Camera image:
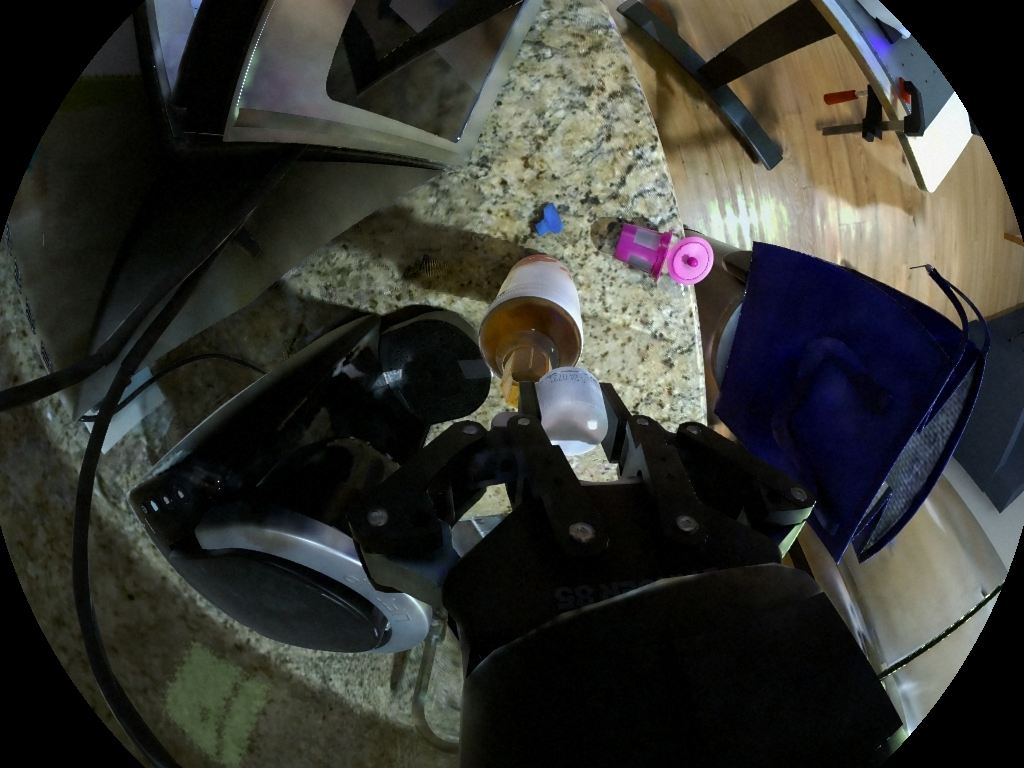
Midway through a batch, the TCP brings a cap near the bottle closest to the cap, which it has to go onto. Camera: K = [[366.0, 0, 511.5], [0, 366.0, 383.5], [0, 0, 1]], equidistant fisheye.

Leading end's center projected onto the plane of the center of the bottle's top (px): (567, 383)
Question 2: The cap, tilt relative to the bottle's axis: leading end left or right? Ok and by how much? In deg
Left, 3°
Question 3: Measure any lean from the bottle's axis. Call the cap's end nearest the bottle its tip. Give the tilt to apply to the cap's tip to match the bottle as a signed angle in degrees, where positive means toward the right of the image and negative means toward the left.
+3°
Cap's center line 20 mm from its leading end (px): (570, 424)
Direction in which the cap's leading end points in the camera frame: [0.06, -0.58, 0.81]
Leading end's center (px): (567, 394)
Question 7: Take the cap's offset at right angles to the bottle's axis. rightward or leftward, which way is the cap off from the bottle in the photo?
rightward
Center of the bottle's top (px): (526, 390)
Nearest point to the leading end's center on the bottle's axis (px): (524, 401)
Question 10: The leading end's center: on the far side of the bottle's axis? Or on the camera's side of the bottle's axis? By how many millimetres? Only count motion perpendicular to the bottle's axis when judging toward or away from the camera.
Camera's side, 4.9 mm
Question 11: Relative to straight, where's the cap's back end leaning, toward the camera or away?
It's leaning away from the camera.
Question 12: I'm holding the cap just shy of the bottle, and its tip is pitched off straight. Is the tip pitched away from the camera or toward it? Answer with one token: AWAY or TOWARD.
TOWARD
